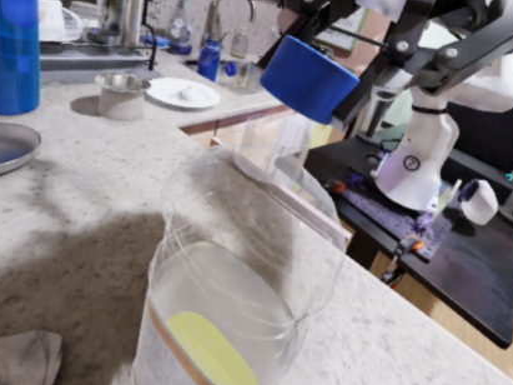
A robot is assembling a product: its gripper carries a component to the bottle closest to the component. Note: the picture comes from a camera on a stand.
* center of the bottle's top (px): [279, 129]
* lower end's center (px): [294, 102]
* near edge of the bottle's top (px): [274, 144]
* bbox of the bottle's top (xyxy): [246, 114, 311, 148]
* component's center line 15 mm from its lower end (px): [310, 77]
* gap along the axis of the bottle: 0.0172 m
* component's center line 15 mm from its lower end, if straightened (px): [303, 74]
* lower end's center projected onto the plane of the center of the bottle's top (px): [284, 132]
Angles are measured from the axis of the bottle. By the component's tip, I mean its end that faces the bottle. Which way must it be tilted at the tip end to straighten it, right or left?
right
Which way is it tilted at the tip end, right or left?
left
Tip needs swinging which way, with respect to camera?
Away from the camera.
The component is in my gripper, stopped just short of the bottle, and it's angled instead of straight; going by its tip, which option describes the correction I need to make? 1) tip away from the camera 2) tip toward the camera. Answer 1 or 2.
1
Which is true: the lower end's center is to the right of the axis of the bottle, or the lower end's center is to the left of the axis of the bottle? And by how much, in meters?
right, 0.0030 m
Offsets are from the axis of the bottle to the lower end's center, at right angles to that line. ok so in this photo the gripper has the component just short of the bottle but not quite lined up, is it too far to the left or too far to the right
too far to the right
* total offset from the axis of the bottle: 0.0034 m
